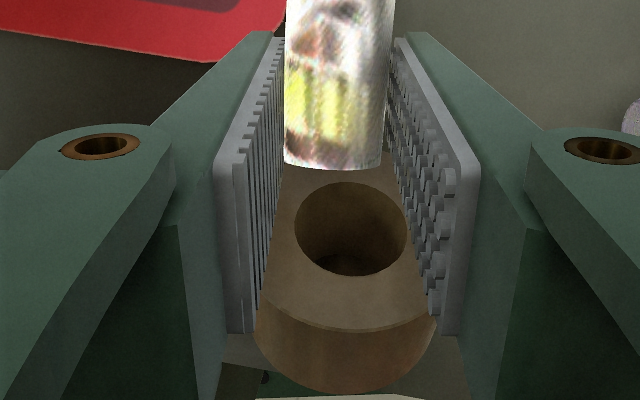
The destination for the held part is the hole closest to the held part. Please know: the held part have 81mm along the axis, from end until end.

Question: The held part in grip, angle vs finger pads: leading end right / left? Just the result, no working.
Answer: left

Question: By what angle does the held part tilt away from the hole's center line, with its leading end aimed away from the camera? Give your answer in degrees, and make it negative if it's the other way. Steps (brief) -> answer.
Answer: If it were straight, the held part would be seen about 42° from end-on
It's seen about 81° from end-on
Its tail end leans 81 - 42 = 39° away from the camera, so its leading end points towards the camera
Answer: -39

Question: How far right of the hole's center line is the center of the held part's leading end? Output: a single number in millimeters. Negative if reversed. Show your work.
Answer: Leading end at [330, 161], hole at [350, 226]
Gap along the axis ≈ 22.4 mm
Pushed straight in, it lands at [325, 226]
Its miss has a component of 24.3 px left
Scale that way ≈ 4.3 px/mm
Offset = 24.3 / 4.3 = 5.7 mm
Answer: -5.7

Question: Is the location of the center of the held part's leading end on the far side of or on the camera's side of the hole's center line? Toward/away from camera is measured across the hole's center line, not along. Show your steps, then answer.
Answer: Leading end at [330, 161], hole at [350, 226]
Gap along the axis ≈ 22.4 mm
Pushed straight in, it lands at [325, 226]
Its miss has a component of 2.3 px towards the camera
Scale that way ≈ 3.48 px/mm
Offset = 2.3 / 3.48 = 0.7 mm
Answer: camera's side

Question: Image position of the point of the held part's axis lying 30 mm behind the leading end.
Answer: [339, 5]

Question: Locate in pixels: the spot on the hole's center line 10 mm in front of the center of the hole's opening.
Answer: [353, 199]

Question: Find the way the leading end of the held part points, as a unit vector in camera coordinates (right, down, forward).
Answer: [-0.06, 0.97, 0.23]

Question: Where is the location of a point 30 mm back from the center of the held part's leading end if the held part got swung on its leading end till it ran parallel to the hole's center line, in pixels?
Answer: [337, 35]
